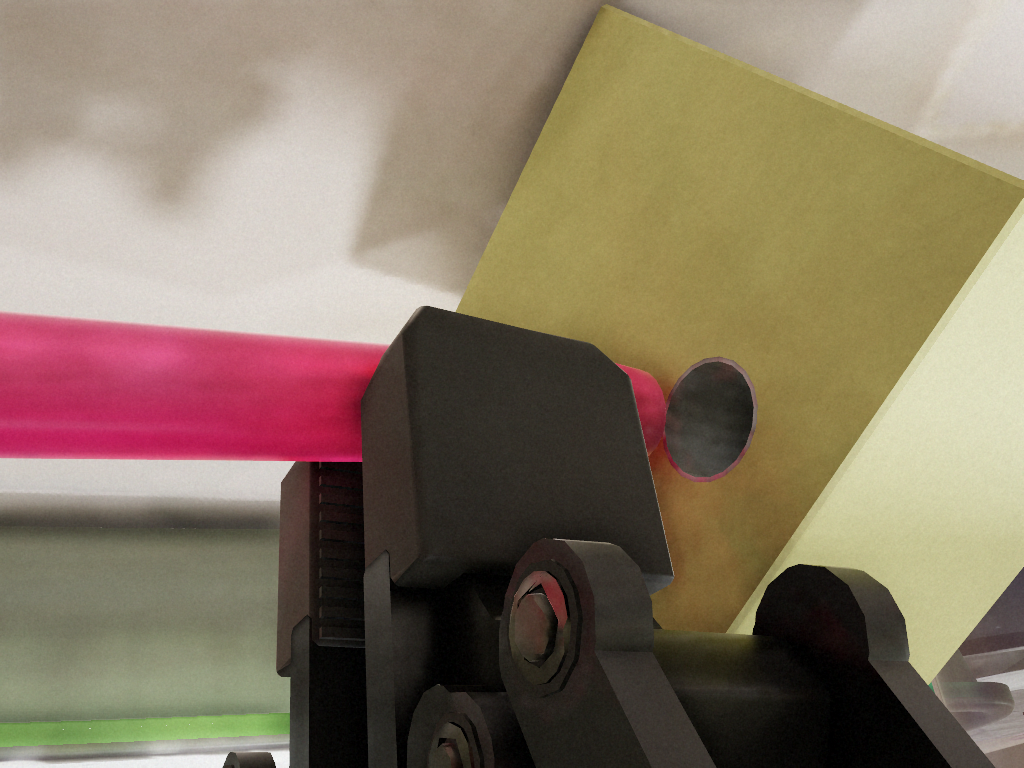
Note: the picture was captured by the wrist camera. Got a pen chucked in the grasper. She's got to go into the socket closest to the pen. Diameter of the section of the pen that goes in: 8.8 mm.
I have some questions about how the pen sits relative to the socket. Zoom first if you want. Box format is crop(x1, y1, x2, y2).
crop(540, 270, 860, 590)
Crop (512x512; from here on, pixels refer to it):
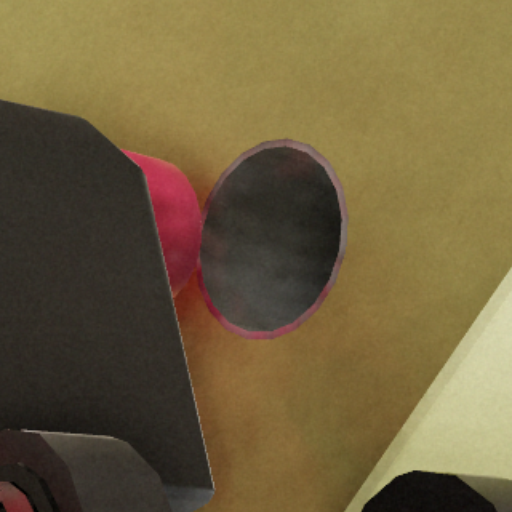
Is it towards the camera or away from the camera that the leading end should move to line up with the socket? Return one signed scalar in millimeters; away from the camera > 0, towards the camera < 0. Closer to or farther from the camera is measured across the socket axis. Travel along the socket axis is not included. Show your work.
Leading end at (169, 232), socket at (267, 238)
Gap along the axis ≈ 1.2 mm
Pushed straight in, it lands at (184, 236)
Its miss has a component of 80.5 px away from the camera
Scale that way ≈ 12.82 px/mm
Offset = 80.5 / 12.82 = 6.3 mm
Final answer: -6.3
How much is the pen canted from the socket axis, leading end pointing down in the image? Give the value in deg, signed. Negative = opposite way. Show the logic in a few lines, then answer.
Leading end at (169, 232)
10 mm back along its center line: (25, 226)
If it were straight, that would be at (30, 198)
The difference has a component of 27.6 px down in the image
At about 19.01 px/mm, that's 27.6 / 19.01 = 1.5 mm
Its back end leans asin(1.5 / 10) = 9° that way, so its leading end points up in the image
Final answer: -9
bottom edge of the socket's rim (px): (244, 330)
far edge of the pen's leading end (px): (123, 221)
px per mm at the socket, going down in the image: 18.8
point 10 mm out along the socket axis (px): (126, 202)
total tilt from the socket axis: 8°
